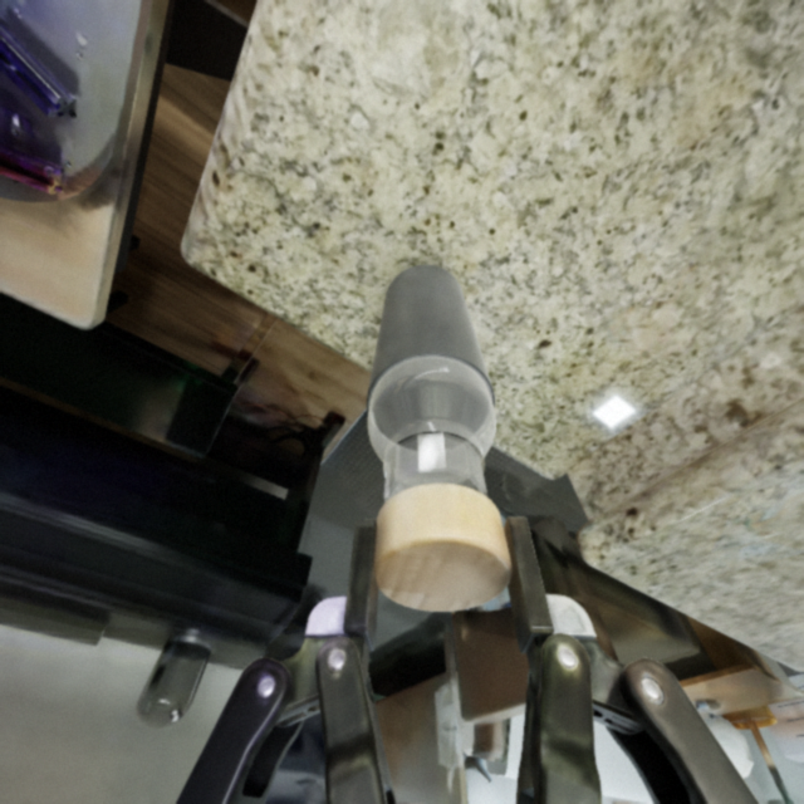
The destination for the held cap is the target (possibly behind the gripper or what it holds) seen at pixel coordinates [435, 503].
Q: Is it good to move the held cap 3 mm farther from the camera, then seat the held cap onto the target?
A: No. That move goes the wrong way. Move the held cap 3 mm closer to the camera. Then push it straight on.
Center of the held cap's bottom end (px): [437, 523]
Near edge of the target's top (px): [433, 467]
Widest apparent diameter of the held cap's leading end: 123 px
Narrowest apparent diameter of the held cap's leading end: 76 px
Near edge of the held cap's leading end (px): [435, 481]
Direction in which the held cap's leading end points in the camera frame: [0.02, -0.58, 0.81]
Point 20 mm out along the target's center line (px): [438, 547]
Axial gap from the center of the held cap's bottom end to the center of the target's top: 8 mm
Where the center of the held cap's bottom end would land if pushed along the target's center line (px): [436, 507]
